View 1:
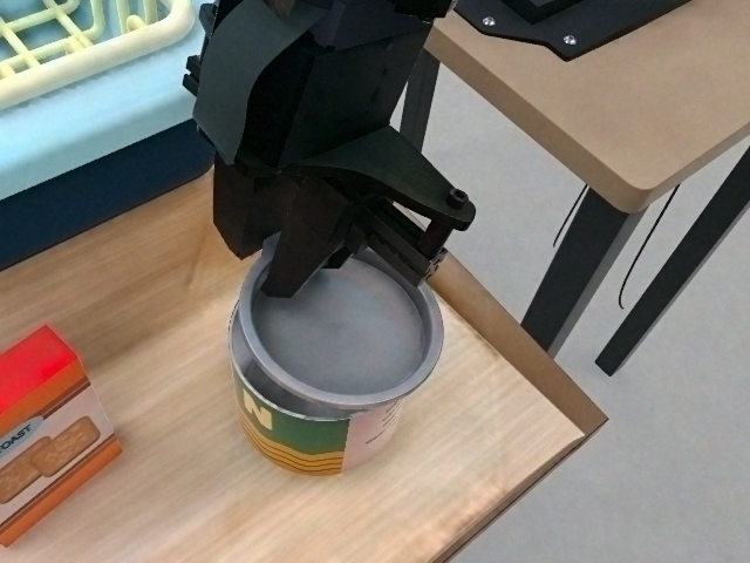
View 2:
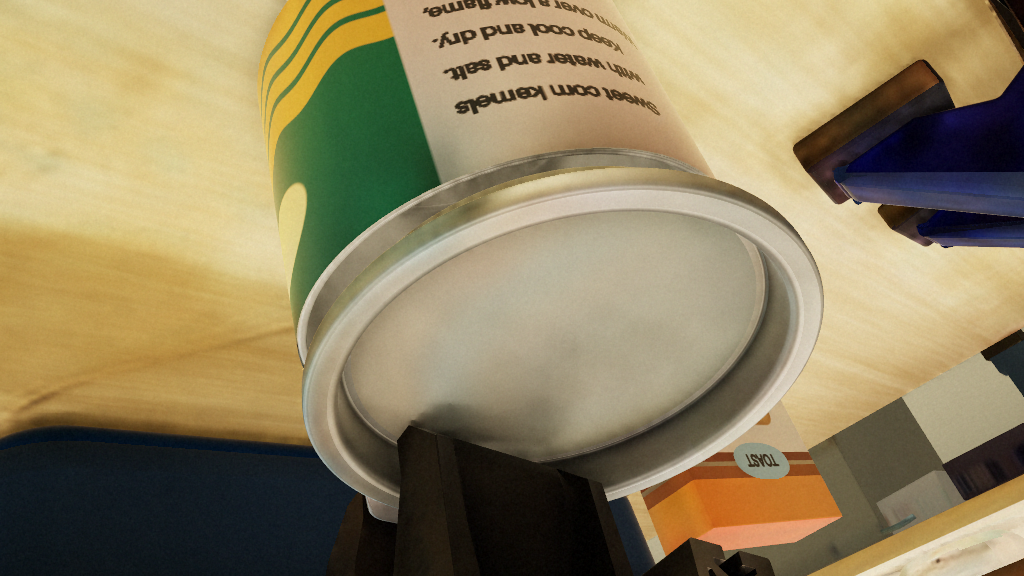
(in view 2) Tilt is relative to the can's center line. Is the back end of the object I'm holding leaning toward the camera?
Yes.
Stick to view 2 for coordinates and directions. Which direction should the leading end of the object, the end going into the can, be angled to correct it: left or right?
left
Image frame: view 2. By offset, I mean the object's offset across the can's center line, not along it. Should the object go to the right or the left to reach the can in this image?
The left
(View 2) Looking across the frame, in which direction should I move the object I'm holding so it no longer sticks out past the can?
To the left.
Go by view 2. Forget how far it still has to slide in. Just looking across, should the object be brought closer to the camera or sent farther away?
farther away
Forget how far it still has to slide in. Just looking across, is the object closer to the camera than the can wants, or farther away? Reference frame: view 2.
closer
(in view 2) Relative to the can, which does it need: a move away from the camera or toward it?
away
